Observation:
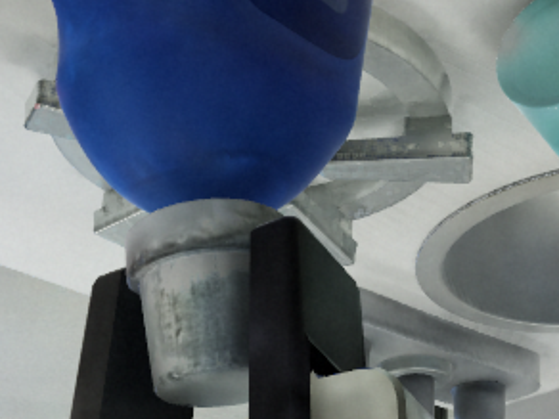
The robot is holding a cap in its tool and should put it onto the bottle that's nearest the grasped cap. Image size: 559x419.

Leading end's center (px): (208, 236)
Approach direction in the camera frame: [0.08, -0.84, 0.53]

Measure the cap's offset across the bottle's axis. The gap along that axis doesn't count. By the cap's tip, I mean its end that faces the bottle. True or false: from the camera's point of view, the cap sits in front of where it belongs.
True

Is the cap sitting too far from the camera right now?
No
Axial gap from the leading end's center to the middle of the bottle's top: 7 mm
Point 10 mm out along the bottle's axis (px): (176, 261)

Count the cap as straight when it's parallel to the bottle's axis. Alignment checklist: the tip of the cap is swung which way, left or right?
left

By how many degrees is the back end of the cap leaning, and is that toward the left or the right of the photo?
9°, toward the right.
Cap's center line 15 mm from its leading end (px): (216, 328)
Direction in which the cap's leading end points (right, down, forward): [-0.07, -0.85, 0.53]
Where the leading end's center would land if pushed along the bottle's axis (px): (211, 196)

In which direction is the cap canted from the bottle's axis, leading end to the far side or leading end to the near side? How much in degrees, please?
0°
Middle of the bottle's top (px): (182, 204)
